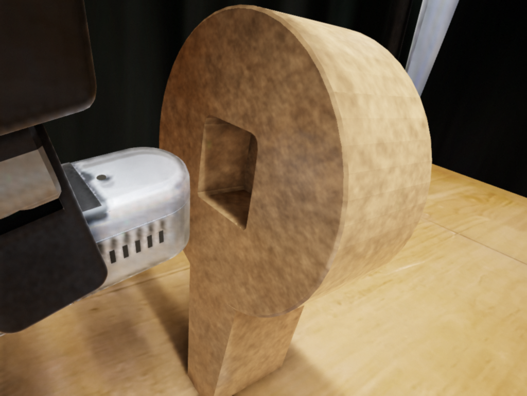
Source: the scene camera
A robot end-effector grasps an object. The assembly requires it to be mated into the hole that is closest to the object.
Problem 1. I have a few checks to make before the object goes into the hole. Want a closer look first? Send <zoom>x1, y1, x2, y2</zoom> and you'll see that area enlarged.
<zoom>40, 70, 310, 340</zoom>
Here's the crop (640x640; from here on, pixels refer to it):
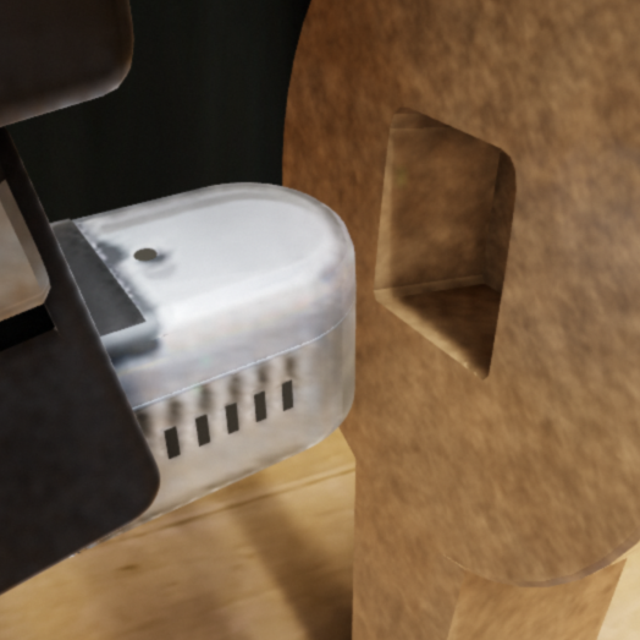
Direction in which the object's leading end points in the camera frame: [0.75, -0.31, 0.58]

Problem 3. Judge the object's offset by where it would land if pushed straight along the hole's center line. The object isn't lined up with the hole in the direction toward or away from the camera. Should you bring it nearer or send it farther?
Nearer

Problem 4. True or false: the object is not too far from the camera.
False

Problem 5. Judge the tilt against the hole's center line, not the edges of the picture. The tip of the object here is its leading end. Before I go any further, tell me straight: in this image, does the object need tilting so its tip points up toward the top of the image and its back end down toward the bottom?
No

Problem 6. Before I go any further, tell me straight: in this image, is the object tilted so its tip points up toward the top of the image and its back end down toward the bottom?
Yes
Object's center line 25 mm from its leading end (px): [132, 361]
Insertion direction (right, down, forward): [0.76, -0.14, 0.64]
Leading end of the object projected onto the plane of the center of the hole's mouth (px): [434, 275]
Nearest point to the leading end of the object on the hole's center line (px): [343, 247]

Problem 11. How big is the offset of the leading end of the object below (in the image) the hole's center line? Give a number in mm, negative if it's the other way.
5
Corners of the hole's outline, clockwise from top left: [391, 99], [523, 158], [487, 384], [372, 297]
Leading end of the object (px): [341, 289]

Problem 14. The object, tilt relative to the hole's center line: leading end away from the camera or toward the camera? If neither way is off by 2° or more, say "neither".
Toward
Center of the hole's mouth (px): [437, 237]

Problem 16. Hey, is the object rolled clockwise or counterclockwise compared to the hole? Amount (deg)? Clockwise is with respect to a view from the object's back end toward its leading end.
Clockwise, 10°

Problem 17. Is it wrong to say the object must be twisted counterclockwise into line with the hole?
No
